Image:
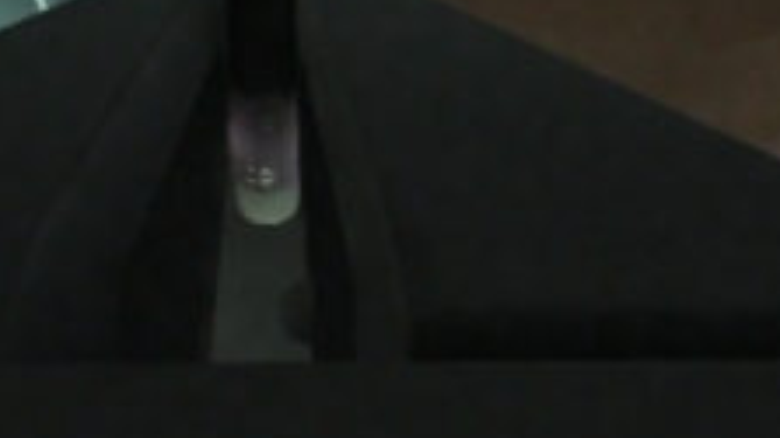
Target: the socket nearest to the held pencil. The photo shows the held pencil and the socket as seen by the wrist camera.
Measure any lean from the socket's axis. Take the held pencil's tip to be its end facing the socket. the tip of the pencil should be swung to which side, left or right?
right
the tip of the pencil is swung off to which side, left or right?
left
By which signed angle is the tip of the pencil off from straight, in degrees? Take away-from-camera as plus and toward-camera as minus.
+3°
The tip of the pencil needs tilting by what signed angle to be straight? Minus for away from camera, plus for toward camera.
+3°
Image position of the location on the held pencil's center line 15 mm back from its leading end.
(265, 99)
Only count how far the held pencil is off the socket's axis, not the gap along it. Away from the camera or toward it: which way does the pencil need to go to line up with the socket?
away
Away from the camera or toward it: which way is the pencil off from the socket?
toward
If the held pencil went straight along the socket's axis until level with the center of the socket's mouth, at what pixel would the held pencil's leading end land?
(305, 327)
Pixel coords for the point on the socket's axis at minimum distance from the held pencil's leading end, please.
(283, 185)
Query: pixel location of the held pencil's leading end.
(268, 204)
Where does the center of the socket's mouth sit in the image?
(319, 307)
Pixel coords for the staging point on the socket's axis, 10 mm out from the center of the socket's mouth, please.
(301, 248)
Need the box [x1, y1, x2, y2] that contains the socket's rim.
[276, 272, 361, 344]
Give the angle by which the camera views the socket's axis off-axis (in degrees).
42
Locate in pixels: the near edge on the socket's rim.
(330, 342)
